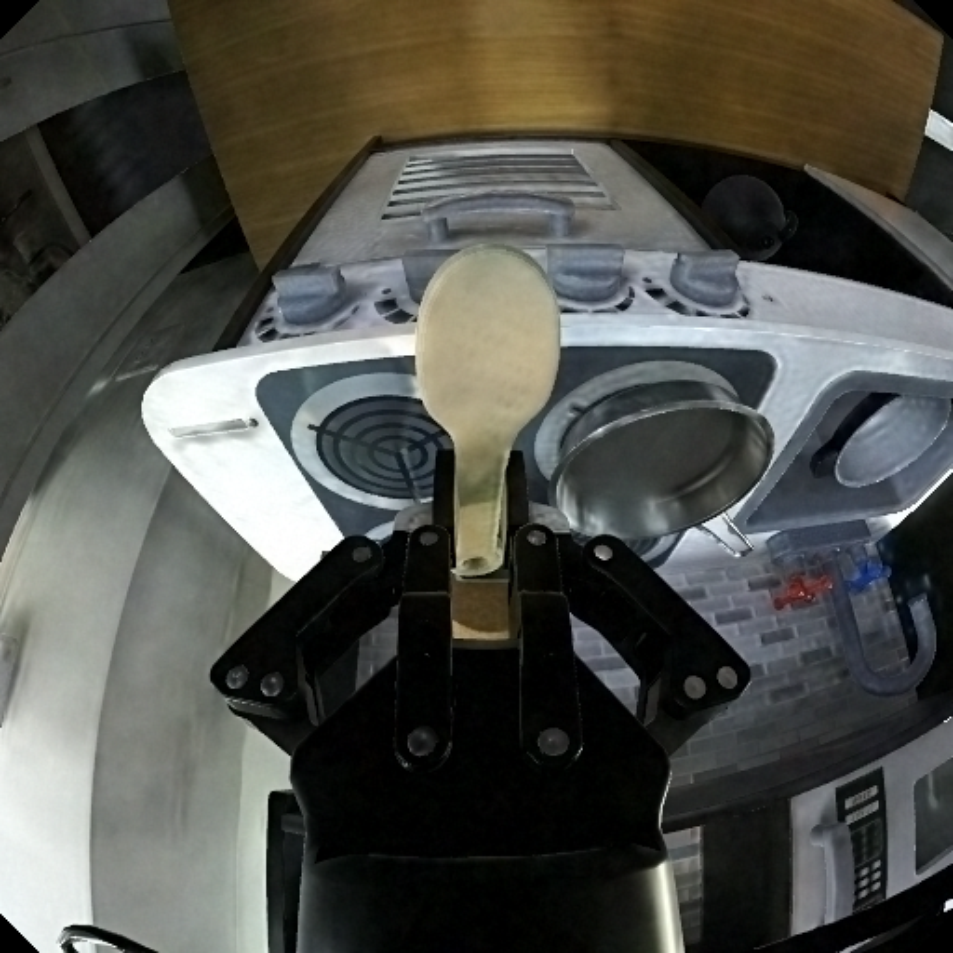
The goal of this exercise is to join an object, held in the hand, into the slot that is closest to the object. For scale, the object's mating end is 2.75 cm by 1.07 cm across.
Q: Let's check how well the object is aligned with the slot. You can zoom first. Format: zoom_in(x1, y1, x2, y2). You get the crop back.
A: zoom_in(350, 430, 560, 640)
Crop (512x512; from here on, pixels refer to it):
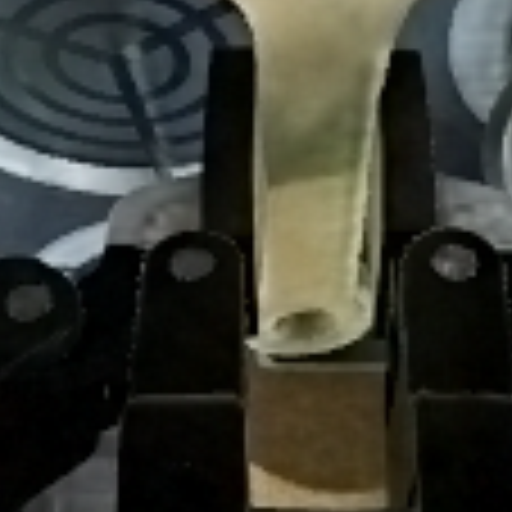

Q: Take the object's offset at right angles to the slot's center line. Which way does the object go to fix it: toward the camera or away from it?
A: Away from the camera, 1.9 mm.

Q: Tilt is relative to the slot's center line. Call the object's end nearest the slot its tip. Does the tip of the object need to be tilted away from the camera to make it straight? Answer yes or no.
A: yes

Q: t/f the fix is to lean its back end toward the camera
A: true

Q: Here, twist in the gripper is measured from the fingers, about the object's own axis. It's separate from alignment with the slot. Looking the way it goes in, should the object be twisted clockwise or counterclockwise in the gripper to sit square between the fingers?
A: It should be twisted clockwise in the gripper.

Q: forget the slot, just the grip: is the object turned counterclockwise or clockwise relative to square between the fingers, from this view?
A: counterclockwise

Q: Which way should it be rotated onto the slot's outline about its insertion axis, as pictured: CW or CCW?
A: CW
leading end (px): (301, 335)
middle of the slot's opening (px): (343, 333)
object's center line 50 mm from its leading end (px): (310, 199)
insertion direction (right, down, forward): [-0.03, 0.57, 0.82]
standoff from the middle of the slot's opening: 0.8 mm
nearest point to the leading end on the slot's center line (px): (343, 331)
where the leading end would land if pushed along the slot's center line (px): (301, 337)
